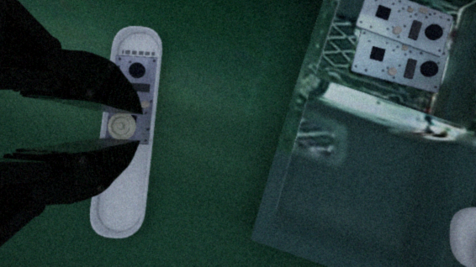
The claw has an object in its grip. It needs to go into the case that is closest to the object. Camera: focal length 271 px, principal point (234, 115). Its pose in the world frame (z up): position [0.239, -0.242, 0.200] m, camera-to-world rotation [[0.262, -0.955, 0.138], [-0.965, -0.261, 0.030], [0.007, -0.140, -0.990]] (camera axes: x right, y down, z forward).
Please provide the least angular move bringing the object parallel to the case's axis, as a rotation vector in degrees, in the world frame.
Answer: [0, 6, 0]
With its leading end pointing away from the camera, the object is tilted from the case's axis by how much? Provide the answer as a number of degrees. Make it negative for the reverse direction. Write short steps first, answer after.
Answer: Leading end at (122, 126)
10 mm back along its center line: (115, 126)
If it were straight, that would be at (115, 124)
The difference has a component of 0.1 px away from the camera
At about 1.57 px/mm, that's 0.1 / 1.57 = 0.1 mm
Its tail end leans asin(0.1 / 10) = 1° that way, so its leading end points toward the camera
=> -1
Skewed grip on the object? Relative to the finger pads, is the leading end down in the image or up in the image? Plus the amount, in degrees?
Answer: Hard to tell from this view: somewhere between 6 deg up and 40 deg down. A closer look or another angle would help.
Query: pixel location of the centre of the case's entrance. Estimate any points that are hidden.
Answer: (127, 126)
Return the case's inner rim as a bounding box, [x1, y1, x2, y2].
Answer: [89, 27, 161, 236]
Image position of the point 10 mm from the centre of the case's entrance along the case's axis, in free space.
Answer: (121, 124)
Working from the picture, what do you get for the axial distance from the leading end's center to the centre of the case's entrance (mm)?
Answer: 13.2 mm
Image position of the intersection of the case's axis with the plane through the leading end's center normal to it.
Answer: (119, 124)
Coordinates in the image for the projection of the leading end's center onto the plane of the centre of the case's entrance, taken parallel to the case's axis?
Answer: (129, 128)
